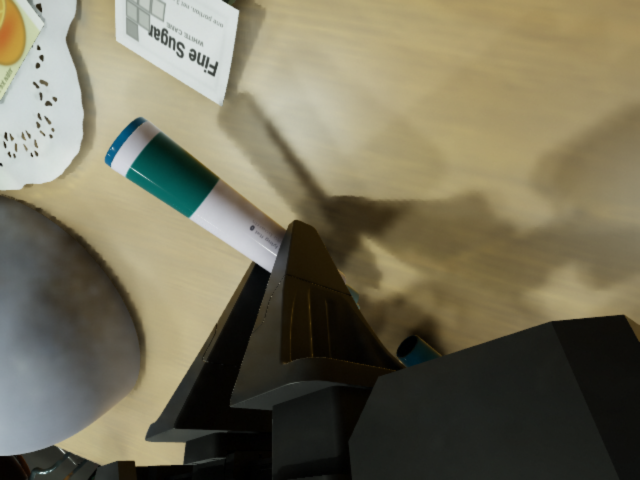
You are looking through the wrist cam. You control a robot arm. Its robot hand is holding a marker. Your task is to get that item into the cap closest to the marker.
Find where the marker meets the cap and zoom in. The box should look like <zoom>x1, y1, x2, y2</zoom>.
<zoom>340, 290, 440, 390</zoom>
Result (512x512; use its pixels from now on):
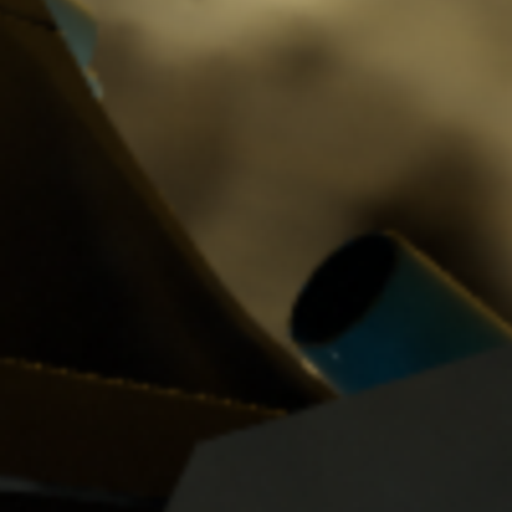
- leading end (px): x=95, y=101
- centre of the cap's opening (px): x=342, y=288
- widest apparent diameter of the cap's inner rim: 136 px
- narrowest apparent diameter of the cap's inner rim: 63 px
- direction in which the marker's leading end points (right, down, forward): [0.74, 0.58, 0.34]
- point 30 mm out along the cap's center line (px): x=104, y=62
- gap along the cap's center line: 30.0 mm
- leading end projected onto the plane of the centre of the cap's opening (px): x=342, y=334
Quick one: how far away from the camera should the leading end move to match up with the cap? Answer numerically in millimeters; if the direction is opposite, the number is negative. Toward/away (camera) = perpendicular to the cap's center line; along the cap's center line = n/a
5.7
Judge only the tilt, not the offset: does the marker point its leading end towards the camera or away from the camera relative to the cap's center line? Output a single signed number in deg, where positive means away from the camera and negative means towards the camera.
14
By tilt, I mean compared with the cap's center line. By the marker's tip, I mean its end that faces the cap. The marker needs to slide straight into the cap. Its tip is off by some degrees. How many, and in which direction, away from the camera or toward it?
14 degrees, away from the camera.
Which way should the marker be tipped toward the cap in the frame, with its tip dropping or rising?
dropping
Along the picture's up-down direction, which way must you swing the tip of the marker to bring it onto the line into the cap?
Downward
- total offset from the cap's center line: 6.5 mm
